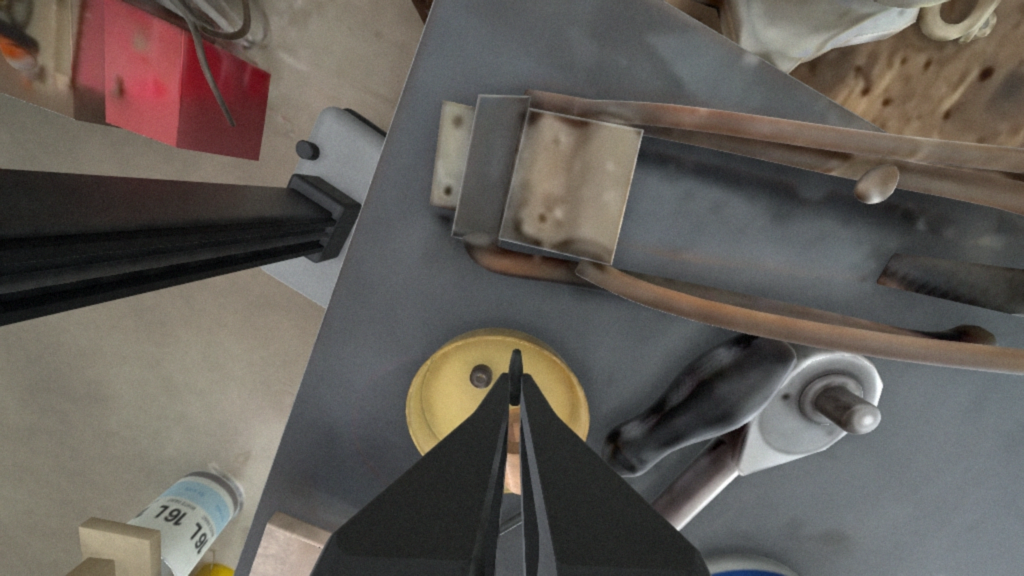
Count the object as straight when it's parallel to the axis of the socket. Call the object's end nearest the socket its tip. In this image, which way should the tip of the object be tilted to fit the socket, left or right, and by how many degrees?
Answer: Right, 8 degrees
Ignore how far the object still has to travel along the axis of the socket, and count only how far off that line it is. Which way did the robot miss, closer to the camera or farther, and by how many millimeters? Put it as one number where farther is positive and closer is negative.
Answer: +2.9 mm
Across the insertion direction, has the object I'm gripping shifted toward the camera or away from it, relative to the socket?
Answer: It has shifted away from the camera.
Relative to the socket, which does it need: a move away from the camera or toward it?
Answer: toward
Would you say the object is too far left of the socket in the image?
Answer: No
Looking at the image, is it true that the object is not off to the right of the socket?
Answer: No
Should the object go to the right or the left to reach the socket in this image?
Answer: The left
